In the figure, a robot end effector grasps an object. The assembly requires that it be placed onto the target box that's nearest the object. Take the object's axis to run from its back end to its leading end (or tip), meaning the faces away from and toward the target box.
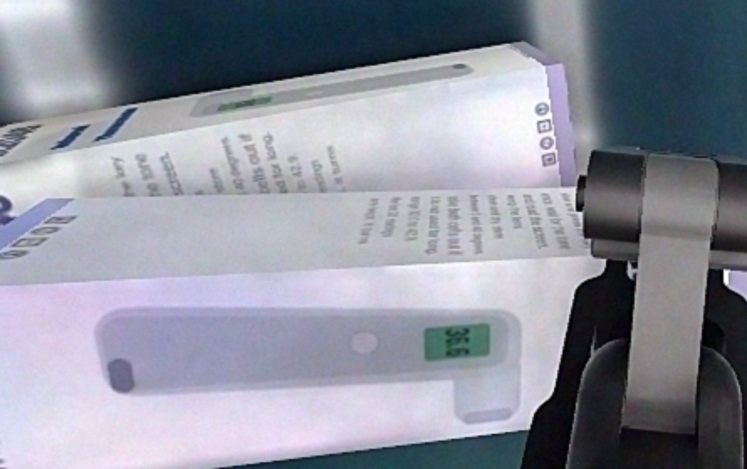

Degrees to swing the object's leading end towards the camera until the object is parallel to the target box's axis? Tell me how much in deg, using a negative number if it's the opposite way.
2

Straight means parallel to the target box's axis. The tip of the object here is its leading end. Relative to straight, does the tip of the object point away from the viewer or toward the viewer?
away

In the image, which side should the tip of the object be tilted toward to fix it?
Left

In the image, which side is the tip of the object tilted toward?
Right

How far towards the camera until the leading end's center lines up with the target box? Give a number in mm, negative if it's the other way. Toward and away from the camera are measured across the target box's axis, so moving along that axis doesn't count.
19

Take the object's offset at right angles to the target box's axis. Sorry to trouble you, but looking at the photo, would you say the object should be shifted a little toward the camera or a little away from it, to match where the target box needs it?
toward

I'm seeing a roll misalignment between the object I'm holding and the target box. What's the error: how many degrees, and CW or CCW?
10° CW

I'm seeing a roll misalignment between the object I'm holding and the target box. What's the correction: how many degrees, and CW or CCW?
10° CCW

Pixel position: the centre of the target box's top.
[308, 186]

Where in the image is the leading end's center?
[412, 266]

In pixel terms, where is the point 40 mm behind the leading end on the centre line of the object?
[404, 342]

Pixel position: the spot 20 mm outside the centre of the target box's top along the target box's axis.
[309, 212]

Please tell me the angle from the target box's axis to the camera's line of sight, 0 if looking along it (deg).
21°

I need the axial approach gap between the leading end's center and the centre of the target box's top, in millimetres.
28 mm

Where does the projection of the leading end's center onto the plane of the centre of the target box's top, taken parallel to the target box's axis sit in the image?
[401, 228]

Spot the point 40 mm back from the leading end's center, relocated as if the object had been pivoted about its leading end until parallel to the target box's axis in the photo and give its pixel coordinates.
[436, 341]

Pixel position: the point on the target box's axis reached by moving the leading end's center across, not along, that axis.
[309, 223]
